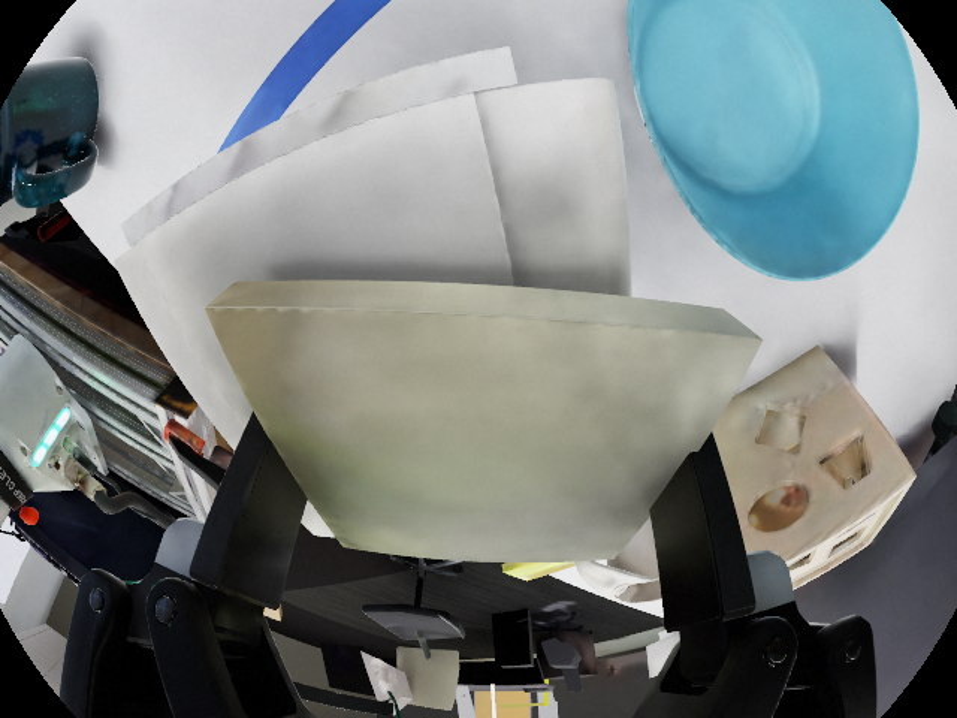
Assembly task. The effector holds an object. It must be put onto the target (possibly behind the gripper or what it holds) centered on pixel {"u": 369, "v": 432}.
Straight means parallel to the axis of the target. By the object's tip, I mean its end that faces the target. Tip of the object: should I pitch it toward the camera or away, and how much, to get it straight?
Away, 3°
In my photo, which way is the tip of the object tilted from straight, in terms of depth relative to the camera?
Toward the camera
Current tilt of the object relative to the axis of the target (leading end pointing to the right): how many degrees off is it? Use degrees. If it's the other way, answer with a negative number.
-1
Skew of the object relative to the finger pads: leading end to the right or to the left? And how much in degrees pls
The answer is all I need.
1° left
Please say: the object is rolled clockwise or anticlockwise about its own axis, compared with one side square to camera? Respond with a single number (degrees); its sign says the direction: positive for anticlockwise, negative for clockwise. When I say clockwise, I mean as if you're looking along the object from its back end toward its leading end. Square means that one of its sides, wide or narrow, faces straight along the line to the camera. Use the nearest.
+1
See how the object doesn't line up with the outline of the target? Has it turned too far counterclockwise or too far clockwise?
clockwise
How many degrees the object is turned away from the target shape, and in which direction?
13° clockwise
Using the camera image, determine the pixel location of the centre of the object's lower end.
x=476, y=456
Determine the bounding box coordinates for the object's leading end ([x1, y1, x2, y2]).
[234, 280, 730, 532]
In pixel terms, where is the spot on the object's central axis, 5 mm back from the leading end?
x=475, y=476
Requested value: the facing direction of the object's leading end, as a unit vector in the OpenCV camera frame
[0.03, -0.64, 0.77]
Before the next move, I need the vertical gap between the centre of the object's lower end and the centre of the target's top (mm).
4
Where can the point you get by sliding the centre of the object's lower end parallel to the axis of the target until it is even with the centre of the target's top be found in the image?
x=477, y=442
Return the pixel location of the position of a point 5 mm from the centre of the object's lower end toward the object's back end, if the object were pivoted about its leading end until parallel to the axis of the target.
x=475, y=476
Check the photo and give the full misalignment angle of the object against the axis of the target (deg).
3
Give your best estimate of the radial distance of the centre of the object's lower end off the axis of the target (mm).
23
